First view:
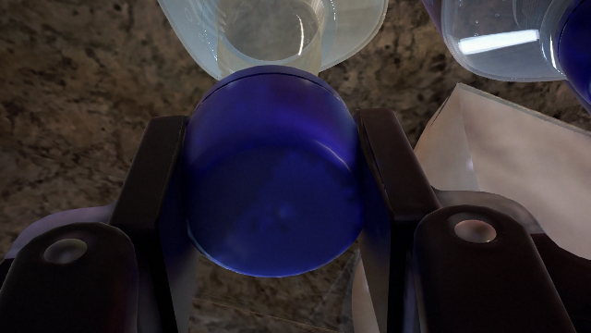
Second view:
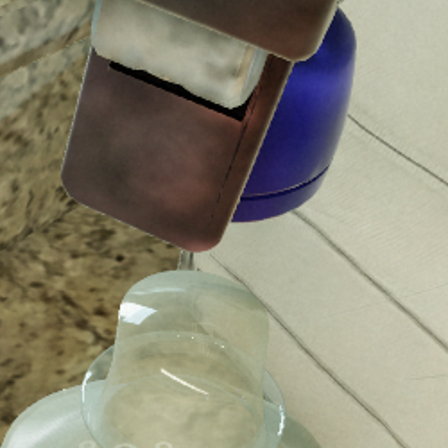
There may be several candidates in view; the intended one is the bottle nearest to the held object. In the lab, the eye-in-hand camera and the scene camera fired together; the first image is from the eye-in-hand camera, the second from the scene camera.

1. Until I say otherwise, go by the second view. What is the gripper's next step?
It's lined up and straight, so push it straight on.
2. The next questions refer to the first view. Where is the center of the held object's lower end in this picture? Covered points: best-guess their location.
(271, 134)
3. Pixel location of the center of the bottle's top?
(269, 60)
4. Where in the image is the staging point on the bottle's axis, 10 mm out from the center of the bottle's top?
(269, 82)
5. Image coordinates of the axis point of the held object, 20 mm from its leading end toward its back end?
(274, 209)
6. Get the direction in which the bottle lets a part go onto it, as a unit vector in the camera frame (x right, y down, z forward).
[-0.03, -0.60, 0.80]
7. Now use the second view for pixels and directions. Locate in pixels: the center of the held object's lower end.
(218, 160)
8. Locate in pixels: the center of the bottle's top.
(193, 318)
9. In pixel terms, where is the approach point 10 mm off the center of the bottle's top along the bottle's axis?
(200, 268)
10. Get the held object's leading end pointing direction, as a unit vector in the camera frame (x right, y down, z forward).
[0.01, 0.75, 0.66]
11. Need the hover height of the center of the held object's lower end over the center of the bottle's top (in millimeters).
29.7 mm
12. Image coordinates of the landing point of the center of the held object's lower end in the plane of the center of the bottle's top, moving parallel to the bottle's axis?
(195, 320)
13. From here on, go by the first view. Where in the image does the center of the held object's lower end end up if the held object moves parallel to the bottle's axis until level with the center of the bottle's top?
(271, 58)
